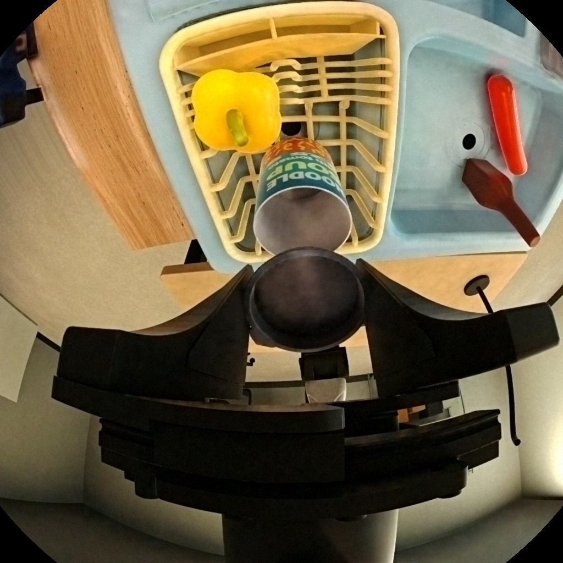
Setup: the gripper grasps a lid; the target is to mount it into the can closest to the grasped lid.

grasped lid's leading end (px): (306, 295)
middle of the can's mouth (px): (303, 228)
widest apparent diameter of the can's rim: 96 px
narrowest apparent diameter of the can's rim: 73 px
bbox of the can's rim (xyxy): [255, 187, 350, 260]
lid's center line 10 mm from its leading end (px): (307, 306)
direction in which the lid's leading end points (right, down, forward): [0.04, -0.51, 0.86]
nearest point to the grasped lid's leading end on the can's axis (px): (308, 281)
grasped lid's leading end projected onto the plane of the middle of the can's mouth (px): (302, 242)
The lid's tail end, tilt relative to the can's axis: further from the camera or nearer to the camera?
nearer
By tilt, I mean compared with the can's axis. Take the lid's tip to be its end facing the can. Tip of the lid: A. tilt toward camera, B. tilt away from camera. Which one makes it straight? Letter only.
A
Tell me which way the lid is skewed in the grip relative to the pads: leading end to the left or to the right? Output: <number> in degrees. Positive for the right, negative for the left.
0
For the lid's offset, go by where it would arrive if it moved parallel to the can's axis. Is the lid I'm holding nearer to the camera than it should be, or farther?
It's farther than it should be.
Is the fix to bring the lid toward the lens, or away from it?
Toward the lens, 13 mm.
